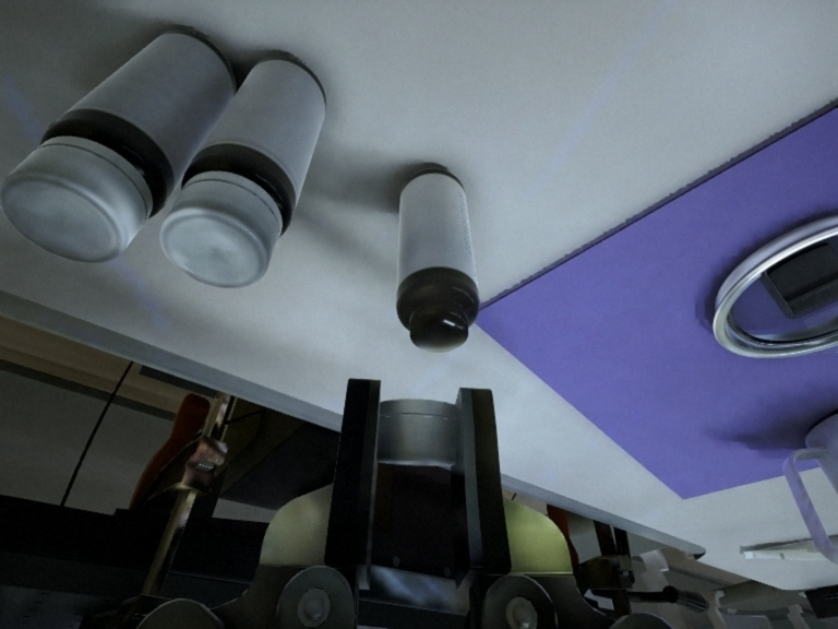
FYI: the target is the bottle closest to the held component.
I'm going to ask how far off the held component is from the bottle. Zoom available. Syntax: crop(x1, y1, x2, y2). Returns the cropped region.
crop(270, 230, 530, 490)
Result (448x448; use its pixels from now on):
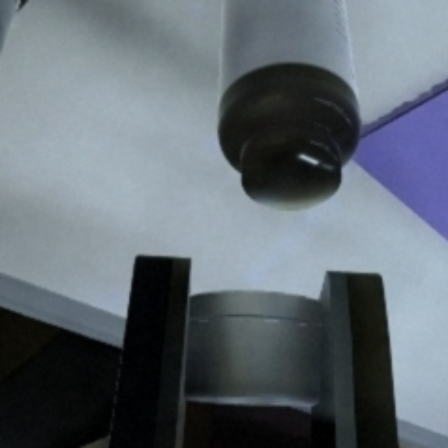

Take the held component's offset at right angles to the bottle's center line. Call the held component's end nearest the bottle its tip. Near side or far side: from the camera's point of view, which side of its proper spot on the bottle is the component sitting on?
Far side

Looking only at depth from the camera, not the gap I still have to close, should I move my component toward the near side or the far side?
Toward the near side.

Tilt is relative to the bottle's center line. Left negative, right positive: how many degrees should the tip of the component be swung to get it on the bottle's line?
-3°

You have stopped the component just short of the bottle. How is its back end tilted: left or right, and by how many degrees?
Left, 3°

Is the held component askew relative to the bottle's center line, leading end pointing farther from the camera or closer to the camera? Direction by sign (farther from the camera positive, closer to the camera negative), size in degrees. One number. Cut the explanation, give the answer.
-20

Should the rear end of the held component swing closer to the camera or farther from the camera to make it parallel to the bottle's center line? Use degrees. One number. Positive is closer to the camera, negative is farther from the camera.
20

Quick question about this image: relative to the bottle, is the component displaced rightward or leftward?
It's displaced leftward.

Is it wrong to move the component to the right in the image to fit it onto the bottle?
No
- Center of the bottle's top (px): (291, 179)
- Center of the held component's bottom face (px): (255, 304)
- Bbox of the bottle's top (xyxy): [240, 145, 342, 210]
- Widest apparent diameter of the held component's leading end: 147 px
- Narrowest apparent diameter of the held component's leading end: 27 px
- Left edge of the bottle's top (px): (240, 180)
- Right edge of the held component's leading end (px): (329, 307)
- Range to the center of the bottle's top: 12.1 cm
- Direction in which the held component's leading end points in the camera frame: [0.04, -0.93, 0.37]
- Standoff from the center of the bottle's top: 19.4 mm
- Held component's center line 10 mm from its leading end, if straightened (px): (256, 368)
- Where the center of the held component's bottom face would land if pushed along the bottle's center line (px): (255, 199)
